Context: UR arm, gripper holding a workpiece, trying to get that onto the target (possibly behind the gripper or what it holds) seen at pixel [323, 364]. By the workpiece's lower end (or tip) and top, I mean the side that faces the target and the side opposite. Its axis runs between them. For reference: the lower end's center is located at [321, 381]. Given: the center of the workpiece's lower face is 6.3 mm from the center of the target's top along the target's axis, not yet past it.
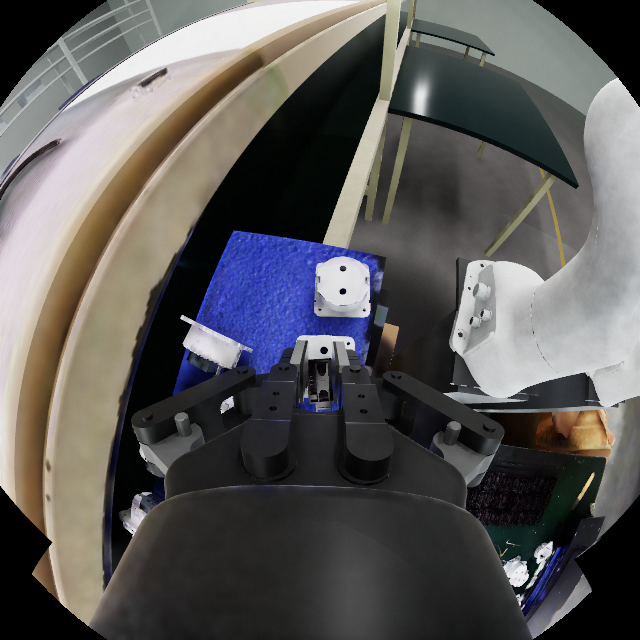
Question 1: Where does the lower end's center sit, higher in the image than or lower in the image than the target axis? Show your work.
Lower end at [321, 381], target at [323, 364]
Gap along the axis ≈ 6.3 mm
Pushed straight on, it lands at [321, 382]
Its miss has a component of 18.3 px toward the bottom of the picture
Scale that way ≈ 1.45 px/mm
Offset = 18.3 / 1.45 = 12.6 mm
So: lower
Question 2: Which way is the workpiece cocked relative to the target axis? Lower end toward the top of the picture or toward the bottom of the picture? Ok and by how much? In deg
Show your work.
Lower end at [321, 381]
10 mm back along its center line: [321, 385]
If it were straight, that would be at [320, 380]
The difference has a component of 5.2 px toward the bottom of the picture
At about 1.6 px/mm, that's 5.2 / 1.6 = 3.2 mm
Its top leans asin(3.2 / 10) = 19° that way, so its lower end points toward the top of the picture
So: 19° up
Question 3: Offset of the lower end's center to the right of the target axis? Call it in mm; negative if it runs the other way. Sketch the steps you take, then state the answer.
Lower end at [321, 381], target at [323, 364]
Gap along the axis ≈ 6.3 mm
Pushed straight on, it lands at [321, 382]
Its miss has a component of 1.6 px to the left
Scale that way ≈ 1.47 px/mm
Offset = 1.6 / 1.47 = 1.1 mm
So: -1.1
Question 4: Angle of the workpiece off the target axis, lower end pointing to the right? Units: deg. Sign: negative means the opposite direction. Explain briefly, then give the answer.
Lower end at [321, 381]
10 mm back along its center line: [321, 385]
If it were straight, that would be at [320, 380]
The difference has a component of 0.6 px to the right
At about 1.62 px/mm, that's 0.6 / 1.62 = 0.4 mm
Its top leans asin(0.4 / 10) = 2° that way, so its lower end points to the left
So: -2
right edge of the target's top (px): [353, 363]
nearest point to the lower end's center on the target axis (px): [323, 362]
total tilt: 19°
